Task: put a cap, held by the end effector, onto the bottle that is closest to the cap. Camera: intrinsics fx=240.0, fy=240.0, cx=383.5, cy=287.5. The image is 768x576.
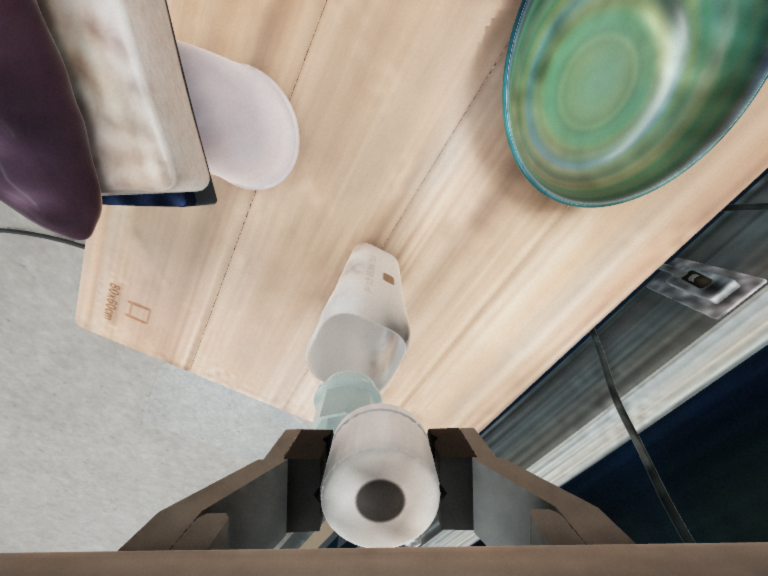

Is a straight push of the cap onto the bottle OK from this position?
Not yet. Tilt the cap's rear end 14° away from the viewer, pivoting on its leading end. Shift the cap 13.9 mm to the left and 13.9 mm away from the viewer. Then slide it straight on.
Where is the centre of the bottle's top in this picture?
(342, 436)
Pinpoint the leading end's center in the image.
(380, 446)
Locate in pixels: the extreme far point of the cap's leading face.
(375, 488)
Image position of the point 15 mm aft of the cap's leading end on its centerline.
(380, 491)
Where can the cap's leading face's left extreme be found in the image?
(332, 442)
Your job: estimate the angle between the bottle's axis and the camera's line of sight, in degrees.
54°
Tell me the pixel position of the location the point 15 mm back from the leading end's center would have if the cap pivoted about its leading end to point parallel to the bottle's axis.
(379, 501)
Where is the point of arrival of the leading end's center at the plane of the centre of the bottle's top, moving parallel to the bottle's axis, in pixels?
(380, 413)
